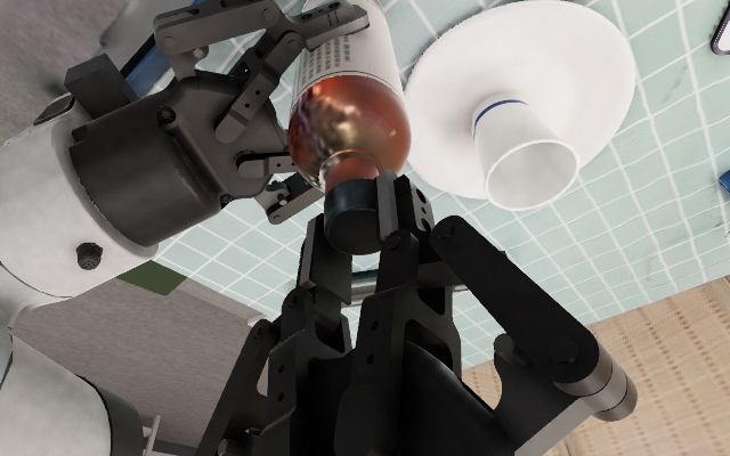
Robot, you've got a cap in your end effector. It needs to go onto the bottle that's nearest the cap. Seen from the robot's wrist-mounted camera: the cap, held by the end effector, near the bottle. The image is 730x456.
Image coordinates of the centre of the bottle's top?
(353, 200)

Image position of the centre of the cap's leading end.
(359, 205)

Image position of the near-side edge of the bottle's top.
(352, 178)

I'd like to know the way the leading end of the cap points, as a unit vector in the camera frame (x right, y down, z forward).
[-0.07, -0.74, 0.67]

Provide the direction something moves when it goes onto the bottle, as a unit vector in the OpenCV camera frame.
[-0.06, -0.74, 0.67]

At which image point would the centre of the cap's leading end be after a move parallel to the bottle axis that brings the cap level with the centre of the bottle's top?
(359, 194)

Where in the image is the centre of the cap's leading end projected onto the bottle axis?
(354, 210)

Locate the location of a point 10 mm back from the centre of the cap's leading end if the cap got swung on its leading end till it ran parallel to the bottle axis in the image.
(360, 222)

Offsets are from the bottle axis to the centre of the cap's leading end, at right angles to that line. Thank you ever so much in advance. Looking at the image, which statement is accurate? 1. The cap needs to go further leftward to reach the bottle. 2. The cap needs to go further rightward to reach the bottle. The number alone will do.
1

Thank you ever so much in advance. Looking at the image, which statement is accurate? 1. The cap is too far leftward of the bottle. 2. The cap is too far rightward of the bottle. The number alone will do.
2

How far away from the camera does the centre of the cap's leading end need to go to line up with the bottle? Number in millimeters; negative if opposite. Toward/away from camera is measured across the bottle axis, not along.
3
